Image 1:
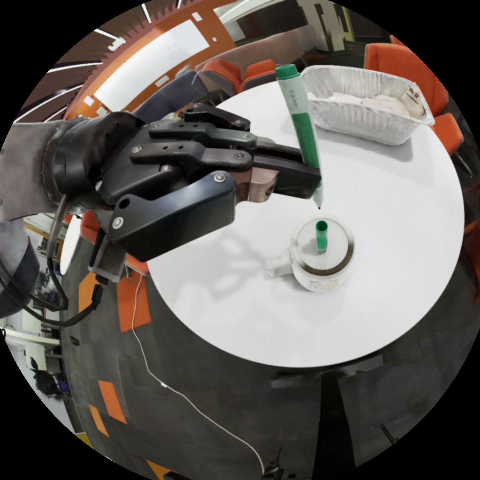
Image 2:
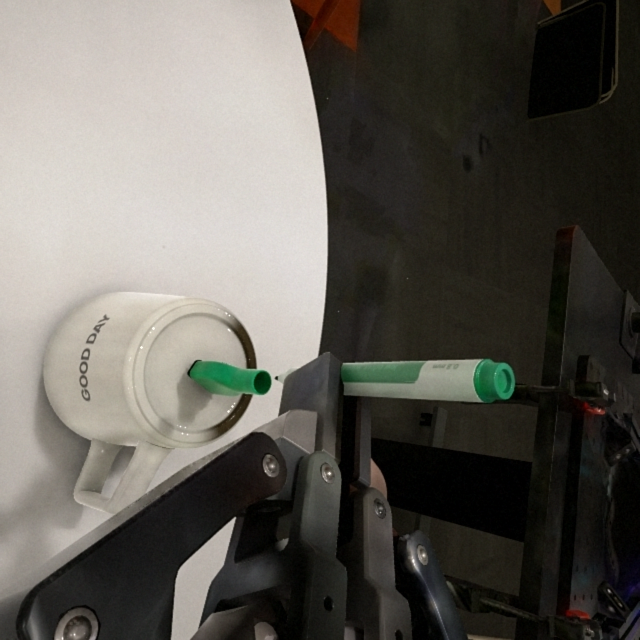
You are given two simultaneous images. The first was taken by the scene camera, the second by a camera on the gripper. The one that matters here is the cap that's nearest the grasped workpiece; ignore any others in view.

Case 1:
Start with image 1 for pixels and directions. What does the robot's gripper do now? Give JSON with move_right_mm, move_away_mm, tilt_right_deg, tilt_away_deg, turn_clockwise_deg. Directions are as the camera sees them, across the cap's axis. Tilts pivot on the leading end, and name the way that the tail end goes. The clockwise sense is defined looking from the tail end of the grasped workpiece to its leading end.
{"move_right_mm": 1.6, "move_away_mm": -6.6, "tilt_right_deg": 2, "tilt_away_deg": -7, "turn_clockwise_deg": 0}
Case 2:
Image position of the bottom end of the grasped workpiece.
(319, 209)
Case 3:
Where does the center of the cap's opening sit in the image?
(321, 226)
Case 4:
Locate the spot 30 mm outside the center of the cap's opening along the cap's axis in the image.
(321, 207)
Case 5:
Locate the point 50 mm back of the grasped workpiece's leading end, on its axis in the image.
(311, 156)
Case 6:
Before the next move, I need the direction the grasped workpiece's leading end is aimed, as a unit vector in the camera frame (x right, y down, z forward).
[0.42, 0.45, 0.79]
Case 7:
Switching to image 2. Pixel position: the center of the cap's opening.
(262, 382)
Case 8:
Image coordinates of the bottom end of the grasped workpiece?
(274, 378)
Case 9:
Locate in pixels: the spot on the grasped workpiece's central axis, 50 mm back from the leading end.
(359, 379)
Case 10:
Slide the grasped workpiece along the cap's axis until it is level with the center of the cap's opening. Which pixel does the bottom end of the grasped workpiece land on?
(250, 376)
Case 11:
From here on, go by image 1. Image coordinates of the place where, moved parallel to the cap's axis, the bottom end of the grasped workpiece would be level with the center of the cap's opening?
(319, 218)
